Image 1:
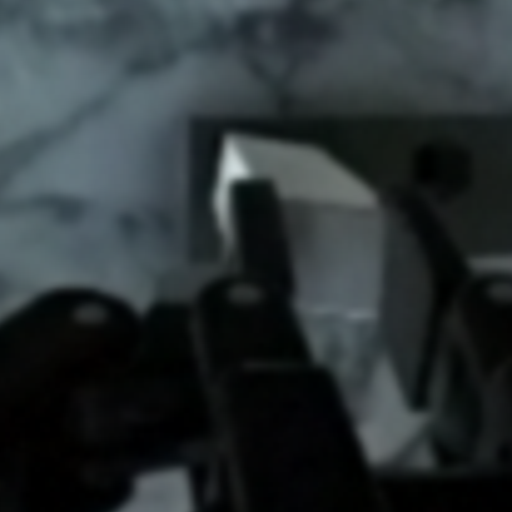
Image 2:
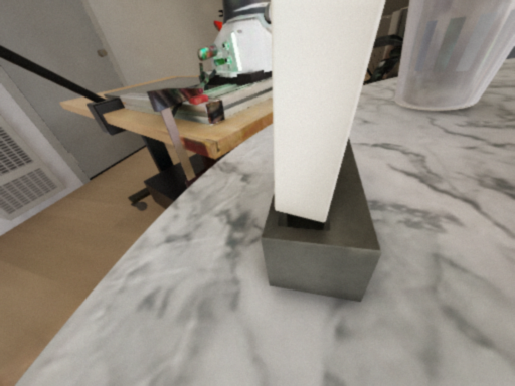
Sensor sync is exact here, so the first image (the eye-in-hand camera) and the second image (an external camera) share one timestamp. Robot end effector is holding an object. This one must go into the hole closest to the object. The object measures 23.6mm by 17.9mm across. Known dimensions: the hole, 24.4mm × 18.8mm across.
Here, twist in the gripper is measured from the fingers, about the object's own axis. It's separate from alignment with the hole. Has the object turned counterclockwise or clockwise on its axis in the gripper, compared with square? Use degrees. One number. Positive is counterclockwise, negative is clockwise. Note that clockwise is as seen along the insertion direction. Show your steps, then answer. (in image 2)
Across its leading end, its midline runs from (283, 189) to (329, 199)
Square in the fingers, that would run from (282, 191) to (330, 197)
So it's rolled about 7° clockwise
Answer: -7
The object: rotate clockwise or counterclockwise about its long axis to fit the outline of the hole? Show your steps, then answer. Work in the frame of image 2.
Across its leading end, its midline runs from (283, 189) to (329, 199)
Matched to the hole, that would run from (282, 192) to (330, 197)
So it's rolled about 9° clockwise
Answer: counterclockwise
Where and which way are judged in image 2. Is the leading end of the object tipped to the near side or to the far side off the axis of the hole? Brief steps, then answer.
If it were straight, the object would be seen about 51° from end-on
It's seen about 45° from end-on
Its rear end leans 51 - 45 = 6° to the near side, so its leading end points to the far side
Answer: far side
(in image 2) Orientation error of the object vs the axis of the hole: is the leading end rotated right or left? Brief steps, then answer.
Leading end at (305, 194)
50 mm back along its center line: (329, 25)
If it were straight, that would be at (310, 26)
The difference has a component of 18.3 px right
At about 4.82 px/mm, that's 18.3 / 4.82 = 3.8 mm
Its rear end leans asin(3.8 / 50) = 4° that way, so its leading end points left
Answer: left
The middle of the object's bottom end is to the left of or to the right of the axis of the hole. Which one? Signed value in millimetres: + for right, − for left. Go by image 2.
+0.4
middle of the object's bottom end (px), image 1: (266, 175)
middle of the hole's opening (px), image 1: (262, 173)
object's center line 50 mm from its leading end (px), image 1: (291, 210)
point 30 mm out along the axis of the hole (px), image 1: (288, 180)
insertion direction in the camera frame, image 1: [-0.07, 0.07, 1.00]
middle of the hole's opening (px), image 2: (304, 205)
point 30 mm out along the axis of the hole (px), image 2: (306, 134)
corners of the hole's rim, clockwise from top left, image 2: (285, 187), (328, 188), (330, 231), (276, 226)
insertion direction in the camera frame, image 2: [0.13, 0.78, 0.61]
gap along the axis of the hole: 6.0 mm
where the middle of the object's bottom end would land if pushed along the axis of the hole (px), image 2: (305, 206)
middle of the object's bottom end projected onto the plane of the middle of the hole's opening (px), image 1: (261, 174)
